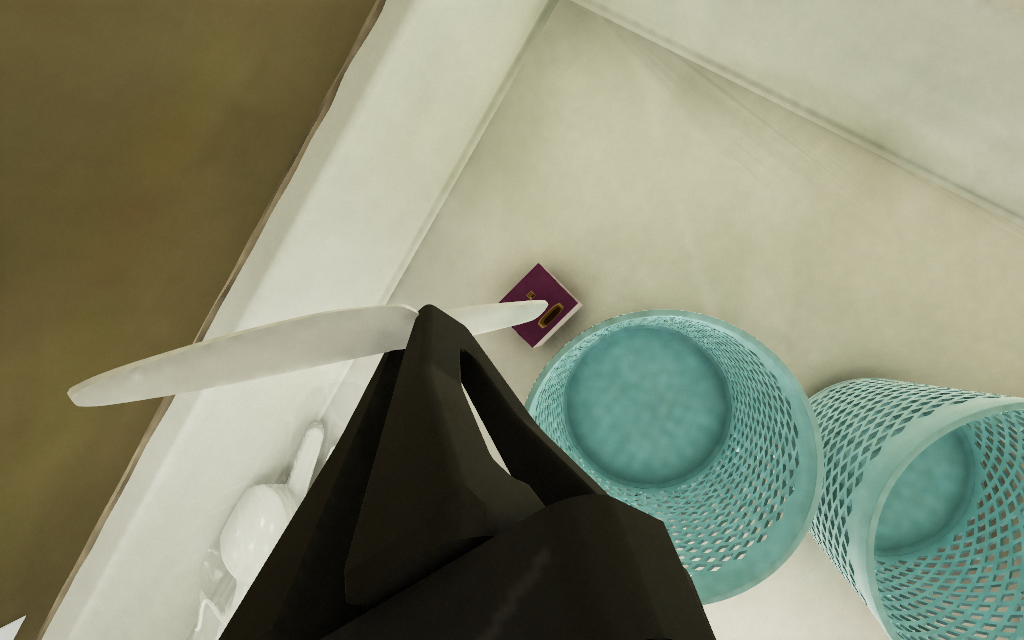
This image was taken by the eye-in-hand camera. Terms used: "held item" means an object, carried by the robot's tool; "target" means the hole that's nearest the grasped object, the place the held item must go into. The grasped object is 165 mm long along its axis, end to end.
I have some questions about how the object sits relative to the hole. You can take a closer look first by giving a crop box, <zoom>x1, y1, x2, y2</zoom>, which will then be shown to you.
<zoom>480, 260, 580, 360</zoom>
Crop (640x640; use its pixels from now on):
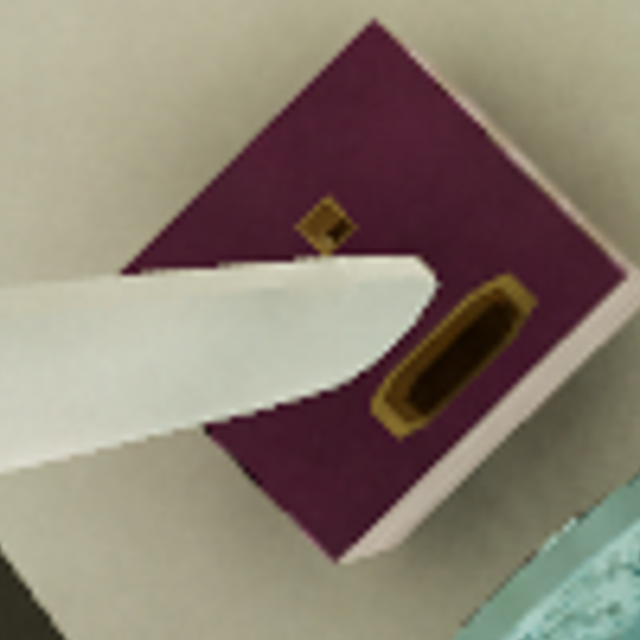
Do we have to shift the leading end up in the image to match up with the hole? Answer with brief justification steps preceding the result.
Leading end at [392, 319], hole at [452, 355]
Gap along the axis ≈ 35.1 mm
Pushed straight in, it lands at [456, 328]
Its miss has a component of 26.8 px up in the image
Scale that way ≈ 14.1 px/mm
Offset = 26.8 / 14.1 = 1.9 mm
Answer: no
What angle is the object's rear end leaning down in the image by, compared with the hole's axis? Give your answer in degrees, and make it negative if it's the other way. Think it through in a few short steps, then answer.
Leading end at [392, 319]
30 mm back along its center line: [198, 348]
If it were straight, that would be at [320, 309]
The difference has a component of 38.6 px down in the image
At about 18.72 px/mm, that's 38.6 / 18.72 = 2.1 mm
Its rear end leans asin(2.1 / 30) = 4° that way, so its leading end points up in the image
Answer: 4
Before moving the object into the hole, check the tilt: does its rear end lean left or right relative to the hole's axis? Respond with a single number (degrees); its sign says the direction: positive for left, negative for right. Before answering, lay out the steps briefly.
Leading end at [392, 319]
30 mm back along its center line: [198, 348]
If it were straight, that would be at [320, 309]
The difference has a component of 124.5 px left
At about 18.47 px/mm, that's 124.5 / 18.47 = 6.7 mm
Its rear end leans asin(6.7 / 30) = 13° that way, so its leading end points right
Answer: 13
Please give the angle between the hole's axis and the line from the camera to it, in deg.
6 deg
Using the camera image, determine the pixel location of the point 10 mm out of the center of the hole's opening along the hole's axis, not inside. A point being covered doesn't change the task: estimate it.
[436, 354]
